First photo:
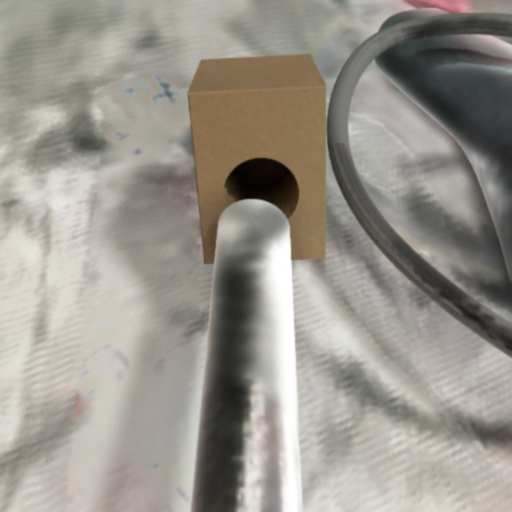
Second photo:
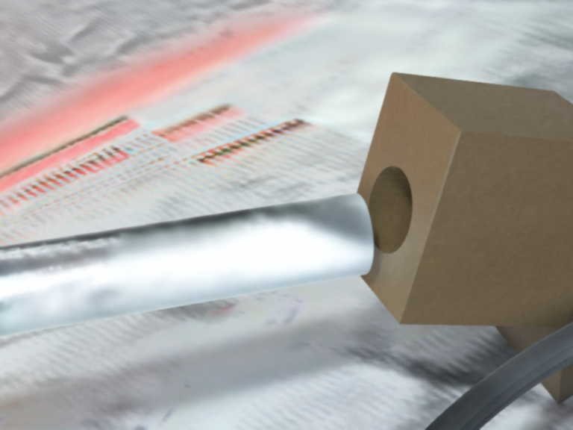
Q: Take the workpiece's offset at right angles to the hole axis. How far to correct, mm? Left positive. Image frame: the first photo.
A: -2.4 mm
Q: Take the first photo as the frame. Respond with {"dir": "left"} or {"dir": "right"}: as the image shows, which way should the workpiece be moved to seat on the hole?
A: {"dir": "right"}
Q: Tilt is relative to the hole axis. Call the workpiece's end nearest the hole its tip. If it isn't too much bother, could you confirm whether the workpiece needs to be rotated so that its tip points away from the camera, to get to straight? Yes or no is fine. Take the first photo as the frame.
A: Yes
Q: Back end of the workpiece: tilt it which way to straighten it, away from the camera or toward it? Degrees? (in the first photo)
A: Toward the camera, 14°
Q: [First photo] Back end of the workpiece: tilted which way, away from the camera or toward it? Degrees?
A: Away from the camera, 14°
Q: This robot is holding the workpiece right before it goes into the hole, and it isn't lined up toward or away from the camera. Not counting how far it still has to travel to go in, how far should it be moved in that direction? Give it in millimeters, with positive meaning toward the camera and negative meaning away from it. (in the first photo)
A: +8.6 mm
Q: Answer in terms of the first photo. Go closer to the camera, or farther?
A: Closer.
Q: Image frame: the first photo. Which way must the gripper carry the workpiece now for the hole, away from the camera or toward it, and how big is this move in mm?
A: Toward the camera, 8.6 mm.
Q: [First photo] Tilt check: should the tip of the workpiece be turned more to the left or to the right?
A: left
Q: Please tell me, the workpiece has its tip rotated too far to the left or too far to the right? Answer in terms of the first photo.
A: Too far to the right.
